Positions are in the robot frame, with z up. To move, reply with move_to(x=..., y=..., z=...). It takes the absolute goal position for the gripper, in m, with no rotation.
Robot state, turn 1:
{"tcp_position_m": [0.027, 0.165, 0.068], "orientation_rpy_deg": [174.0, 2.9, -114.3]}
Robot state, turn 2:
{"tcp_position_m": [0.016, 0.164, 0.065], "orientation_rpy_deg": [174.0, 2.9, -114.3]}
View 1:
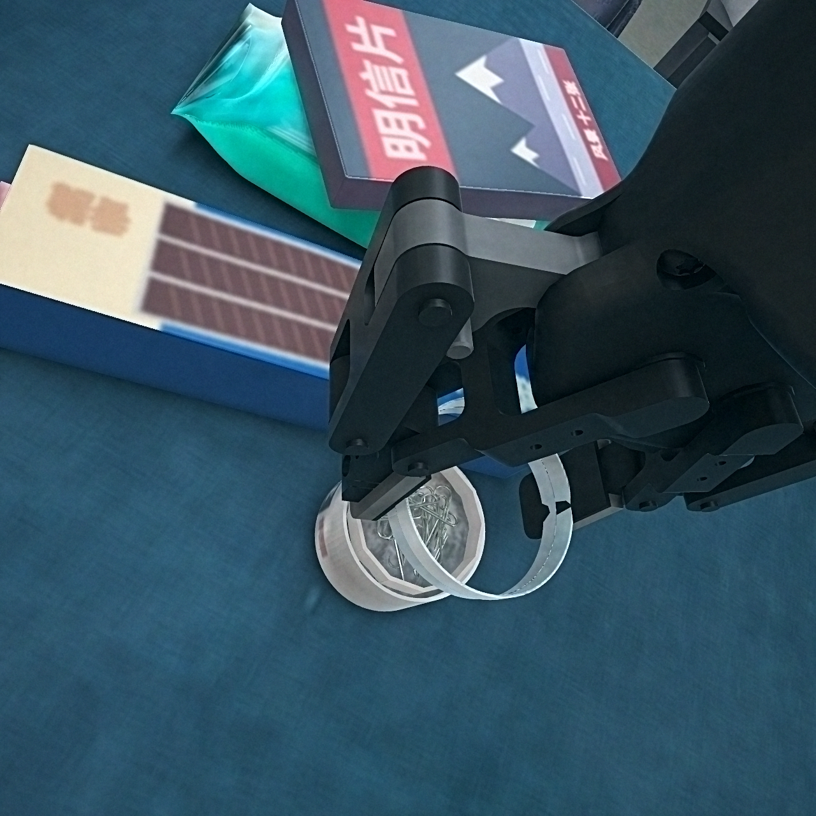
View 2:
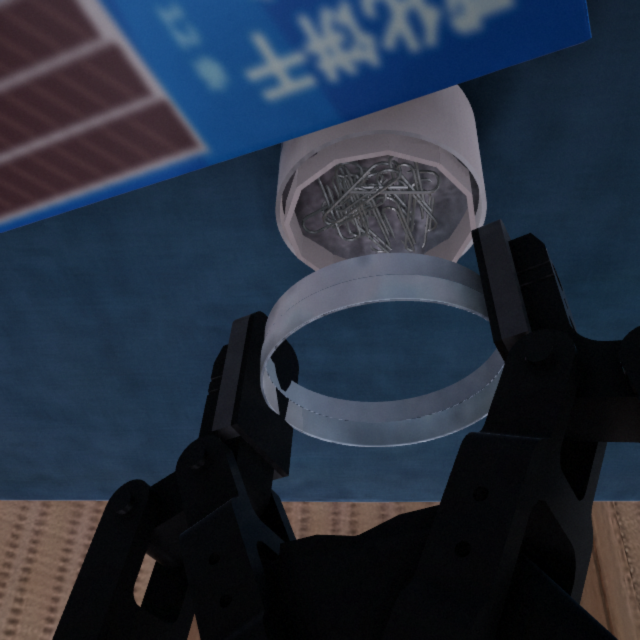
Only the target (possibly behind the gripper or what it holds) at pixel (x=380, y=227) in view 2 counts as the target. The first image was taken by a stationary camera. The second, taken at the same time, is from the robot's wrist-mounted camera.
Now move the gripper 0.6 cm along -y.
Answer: move_to(x=0.016, y=0.158, z=0.065)

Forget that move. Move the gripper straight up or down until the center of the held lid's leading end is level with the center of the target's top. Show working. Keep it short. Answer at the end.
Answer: Now at [0.016, 0.164, 0.065]
Move by [0.000, 0.000, -0.034]
x: 0.016 + 0.000 = 0.016
y: 0.164 + 0.000 = 0.164
z: 0.065 - 0.034 = 0.031
Answer: move_to(x=0.016, y=0.164, z=0.031)

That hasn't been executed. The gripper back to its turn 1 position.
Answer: move_to(x=0.027, y=0.165, z=0.068)

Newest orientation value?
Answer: [174.0, 2.9, -114.3]
